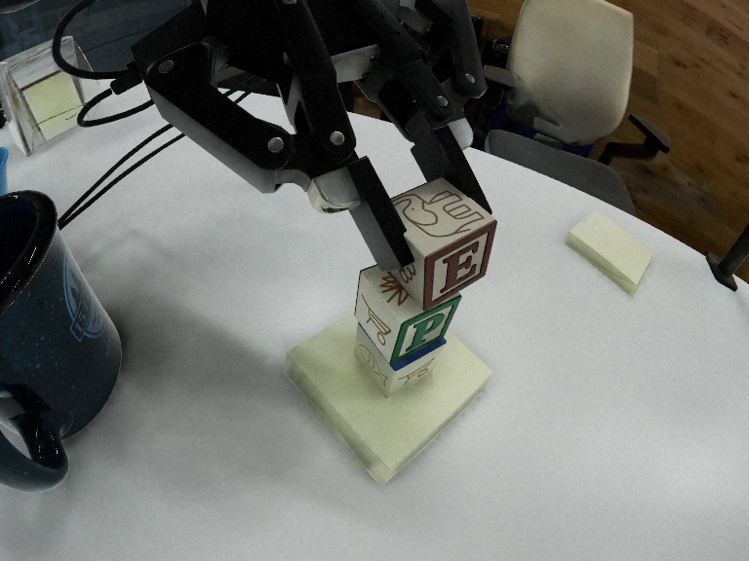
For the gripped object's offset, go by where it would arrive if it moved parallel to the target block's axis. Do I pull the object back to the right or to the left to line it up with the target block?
left

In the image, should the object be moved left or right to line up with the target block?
Left

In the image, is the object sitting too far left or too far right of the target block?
Right

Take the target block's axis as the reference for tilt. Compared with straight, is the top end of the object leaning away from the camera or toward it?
Toward

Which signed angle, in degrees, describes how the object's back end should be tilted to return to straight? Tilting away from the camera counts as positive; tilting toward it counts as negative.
+9°

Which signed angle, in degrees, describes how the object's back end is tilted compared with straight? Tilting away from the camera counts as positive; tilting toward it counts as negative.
-9°

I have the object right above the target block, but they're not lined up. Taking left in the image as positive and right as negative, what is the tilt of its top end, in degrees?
9°

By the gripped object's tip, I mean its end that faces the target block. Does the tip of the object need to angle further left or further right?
Further left

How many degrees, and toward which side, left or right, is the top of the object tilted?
9 degrees, left

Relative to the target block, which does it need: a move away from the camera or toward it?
toward

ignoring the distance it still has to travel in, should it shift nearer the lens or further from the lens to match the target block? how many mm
nearer the lens, 6 mm

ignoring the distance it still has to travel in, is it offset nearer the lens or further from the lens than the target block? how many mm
further from the lens, 6 mm

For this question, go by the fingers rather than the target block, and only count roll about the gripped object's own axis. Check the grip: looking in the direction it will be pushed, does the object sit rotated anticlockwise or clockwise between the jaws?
It sits rotated clockwise between the jaws.

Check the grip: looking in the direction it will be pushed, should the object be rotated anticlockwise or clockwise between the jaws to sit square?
It should be rotated anticlockwise between the jaws.

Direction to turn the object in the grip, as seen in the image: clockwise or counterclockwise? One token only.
counterclockwise
